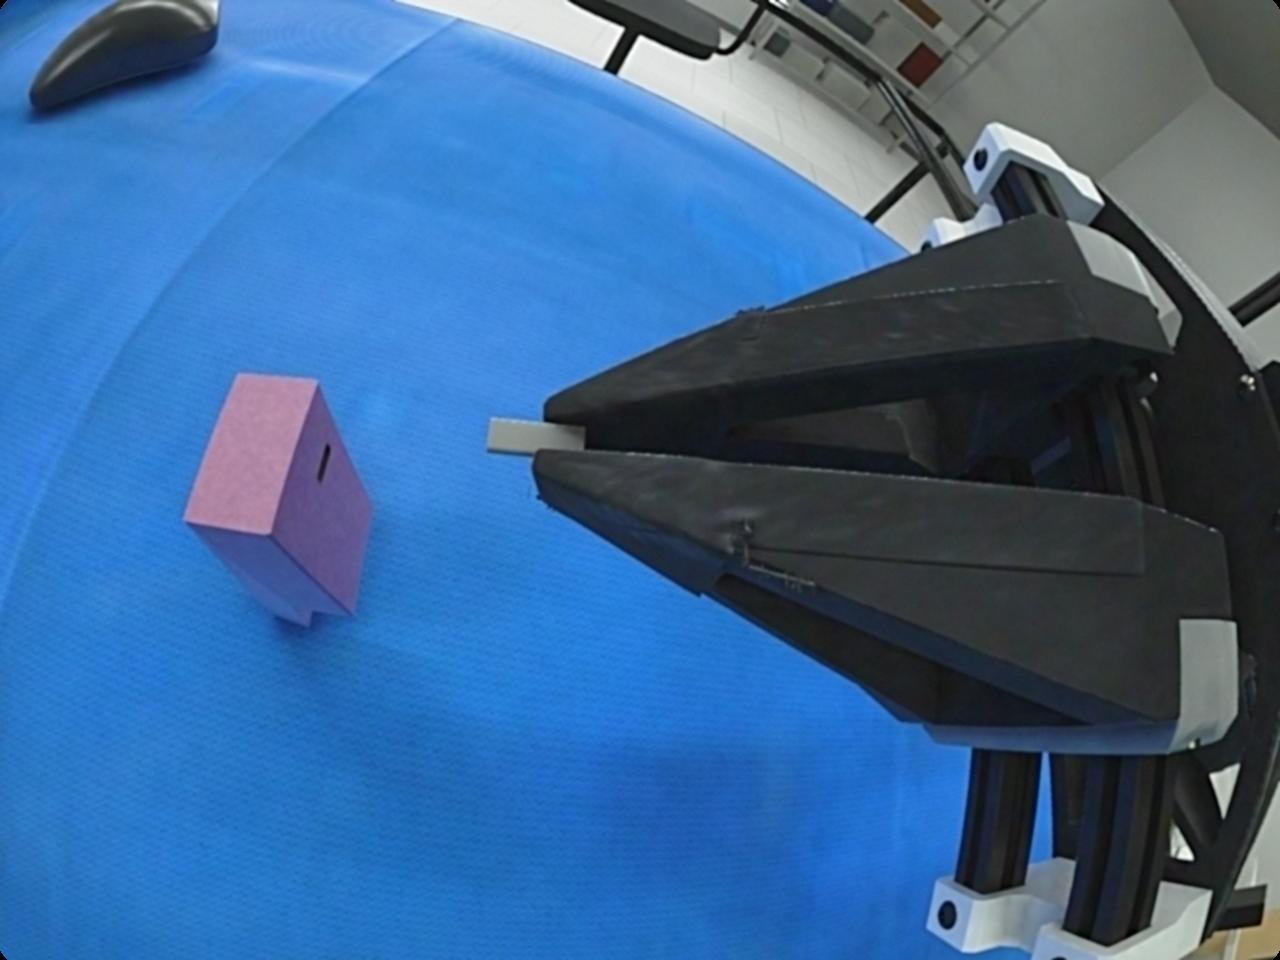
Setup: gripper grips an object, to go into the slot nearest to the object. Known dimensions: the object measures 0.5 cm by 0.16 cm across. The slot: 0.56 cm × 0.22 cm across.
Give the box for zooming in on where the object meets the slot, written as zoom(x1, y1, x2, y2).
zoom(160, 170, 630, 640)
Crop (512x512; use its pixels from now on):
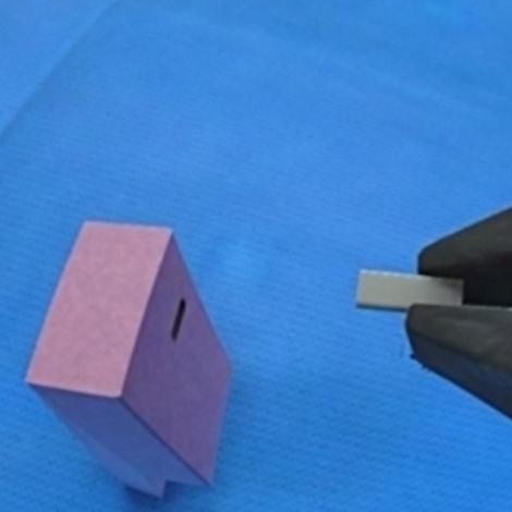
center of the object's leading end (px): (358, 289)
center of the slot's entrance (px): (178, 319)
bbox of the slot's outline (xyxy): [171, 298, 185, 340]
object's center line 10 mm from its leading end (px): (437, 296)
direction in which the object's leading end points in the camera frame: [-0.98, -0.09, -0.18]
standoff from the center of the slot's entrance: 23.8 mm
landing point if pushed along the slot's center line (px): (182, 270)
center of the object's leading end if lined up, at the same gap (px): (353, 339)

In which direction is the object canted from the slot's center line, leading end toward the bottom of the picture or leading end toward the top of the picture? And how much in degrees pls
down, 1°

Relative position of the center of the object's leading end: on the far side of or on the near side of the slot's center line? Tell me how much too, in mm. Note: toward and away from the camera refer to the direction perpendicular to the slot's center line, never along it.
near side, 0.8 mm

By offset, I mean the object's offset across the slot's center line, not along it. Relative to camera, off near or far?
Near

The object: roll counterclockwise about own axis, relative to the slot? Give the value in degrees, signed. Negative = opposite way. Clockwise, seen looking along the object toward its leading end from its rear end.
+8

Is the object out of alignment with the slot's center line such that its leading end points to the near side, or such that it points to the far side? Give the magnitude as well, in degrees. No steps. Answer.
far side, 1°
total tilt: 1°
